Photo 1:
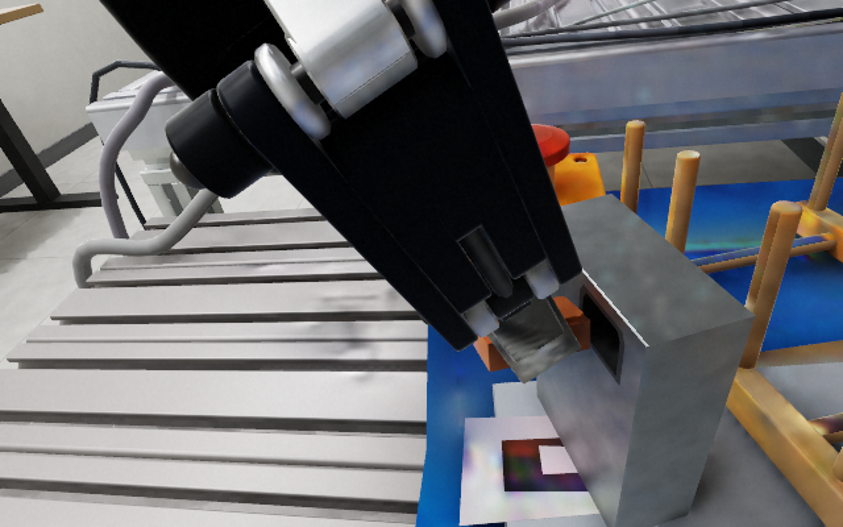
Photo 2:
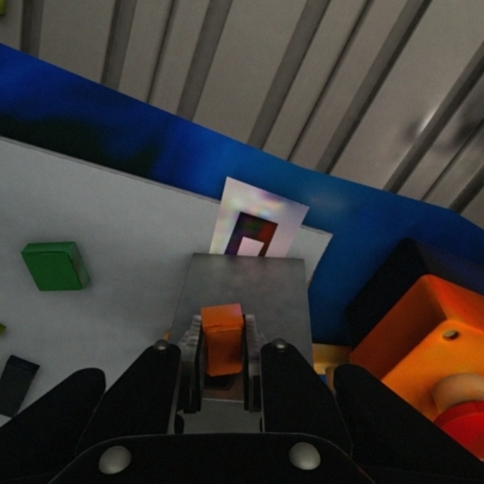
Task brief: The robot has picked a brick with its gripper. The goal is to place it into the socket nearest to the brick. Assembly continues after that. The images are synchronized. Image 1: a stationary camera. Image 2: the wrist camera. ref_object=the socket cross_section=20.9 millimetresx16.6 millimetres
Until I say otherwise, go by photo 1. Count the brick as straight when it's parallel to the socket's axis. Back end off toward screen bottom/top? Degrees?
Toward screen top, 3°
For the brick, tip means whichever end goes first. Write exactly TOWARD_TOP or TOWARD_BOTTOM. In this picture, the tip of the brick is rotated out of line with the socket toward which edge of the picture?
TOWARD_BOTTOM
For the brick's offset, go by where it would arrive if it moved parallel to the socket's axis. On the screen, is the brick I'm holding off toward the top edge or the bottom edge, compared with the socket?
top
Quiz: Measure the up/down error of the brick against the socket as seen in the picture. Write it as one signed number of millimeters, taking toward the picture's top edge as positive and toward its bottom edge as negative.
+5 mm
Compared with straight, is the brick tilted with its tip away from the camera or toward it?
It's tilted with its tip away from the camera.
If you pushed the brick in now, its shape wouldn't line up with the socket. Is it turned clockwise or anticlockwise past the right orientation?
It's turned anticlockwise past it.
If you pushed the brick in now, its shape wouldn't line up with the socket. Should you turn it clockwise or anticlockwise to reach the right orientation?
Turn it clockwise.
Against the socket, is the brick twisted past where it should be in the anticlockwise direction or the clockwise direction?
anticlockwise
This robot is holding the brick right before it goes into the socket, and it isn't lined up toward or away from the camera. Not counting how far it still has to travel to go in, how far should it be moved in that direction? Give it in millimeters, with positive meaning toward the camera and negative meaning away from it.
+5 mm
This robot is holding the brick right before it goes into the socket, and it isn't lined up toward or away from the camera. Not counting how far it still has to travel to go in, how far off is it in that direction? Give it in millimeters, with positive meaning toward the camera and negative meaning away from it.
-5 mm
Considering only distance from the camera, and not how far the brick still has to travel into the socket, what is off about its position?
It is too far from the camera
